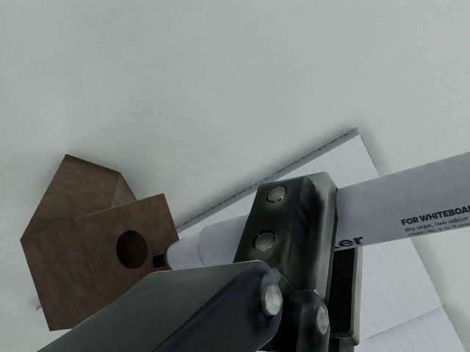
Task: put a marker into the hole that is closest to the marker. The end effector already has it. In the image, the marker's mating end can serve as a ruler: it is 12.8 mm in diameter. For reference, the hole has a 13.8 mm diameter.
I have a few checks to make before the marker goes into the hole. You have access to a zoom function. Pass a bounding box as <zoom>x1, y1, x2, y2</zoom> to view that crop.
<zoom>80, 162, 270, 352</zoom>
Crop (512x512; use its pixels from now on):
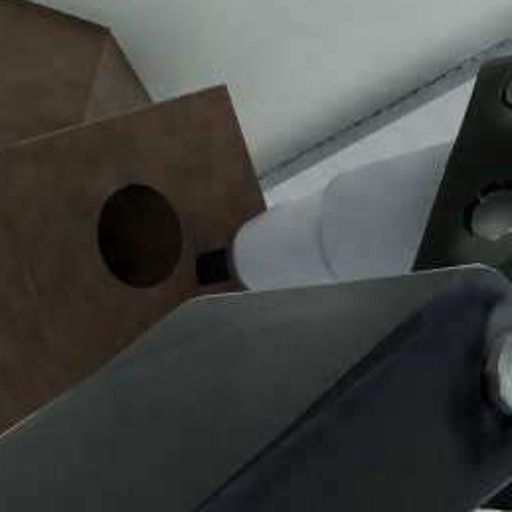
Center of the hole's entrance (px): (141, 235)
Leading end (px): (198, 271)
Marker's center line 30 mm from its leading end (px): (377, 229)
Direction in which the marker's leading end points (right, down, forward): [-0.84, 0.28, 0.48]
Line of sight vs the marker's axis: 47.4 degrees
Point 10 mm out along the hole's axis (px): (191, 221)
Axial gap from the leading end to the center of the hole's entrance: 1 mm
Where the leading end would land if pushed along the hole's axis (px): (194, 272)
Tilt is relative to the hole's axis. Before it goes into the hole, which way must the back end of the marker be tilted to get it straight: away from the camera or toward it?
The back end must be tilted 5.8° toward the camera.
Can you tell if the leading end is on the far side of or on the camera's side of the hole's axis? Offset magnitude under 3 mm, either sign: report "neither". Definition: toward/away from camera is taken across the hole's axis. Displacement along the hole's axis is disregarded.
Far side
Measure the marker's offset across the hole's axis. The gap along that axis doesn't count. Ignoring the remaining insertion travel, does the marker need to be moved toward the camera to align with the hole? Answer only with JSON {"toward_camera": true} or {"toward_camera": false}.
{"toward_camera": true}
